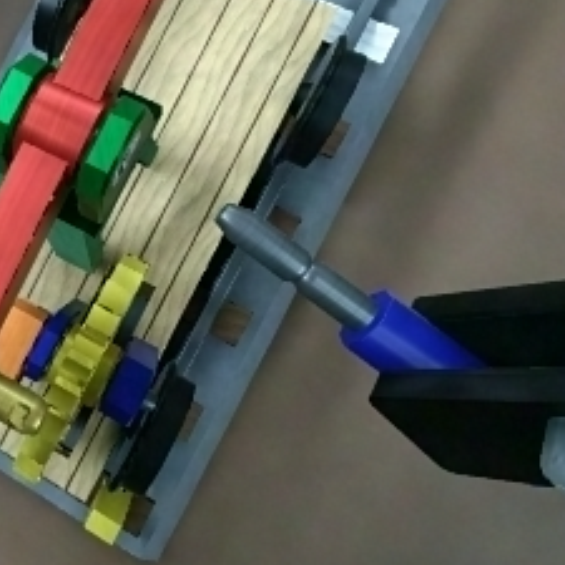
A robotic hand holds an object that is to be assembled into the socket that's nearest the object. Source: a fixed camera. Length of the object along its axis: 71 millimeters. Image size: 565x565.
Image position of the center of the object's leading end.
(222, 211)
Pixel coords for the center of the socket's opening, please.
(125, 158)
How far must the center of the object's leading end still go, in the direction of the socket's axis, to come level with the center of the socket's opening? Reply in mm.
20.2 mm
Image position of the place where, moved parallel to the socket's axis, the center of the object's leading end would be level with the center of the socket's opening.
(123, 165)
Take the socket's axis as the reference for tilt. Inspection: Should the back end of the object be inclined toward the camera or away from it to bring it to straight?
The back end should be inclined 8° toward the camera.
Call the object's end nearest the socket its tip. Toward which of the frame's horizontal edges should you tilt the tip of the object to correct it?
Toward the bottom edge
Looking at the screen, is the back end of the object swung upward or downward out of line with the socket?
downward
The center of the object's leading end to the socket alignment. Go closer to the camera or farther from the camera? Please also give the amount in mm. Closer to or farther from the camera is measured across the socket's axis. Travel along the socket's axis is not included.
Can't tell exactly from this view: probably between 5.0 mm closer and 14.0 mm farther. A closer look or another angle would help.
